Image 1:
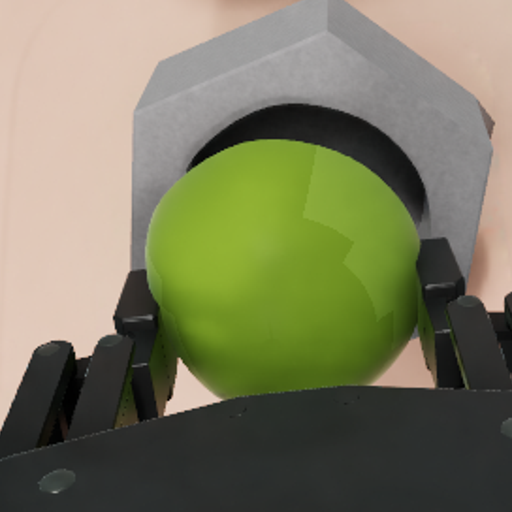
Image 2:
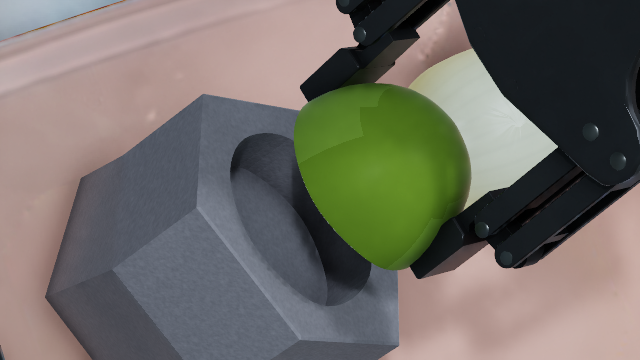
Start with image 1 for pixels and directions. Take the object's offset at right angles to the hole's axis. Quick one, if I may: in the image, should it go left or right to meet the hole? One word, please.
right
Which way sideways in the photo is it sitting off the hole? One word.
left
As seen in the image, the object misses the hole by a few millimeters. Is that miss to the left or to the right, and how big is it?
To the left, 3.2 mm
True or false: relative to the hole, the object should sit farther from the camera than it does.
True
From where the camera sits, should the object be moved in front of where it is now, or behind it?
behind
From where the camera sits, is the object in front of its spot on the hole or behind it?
in front
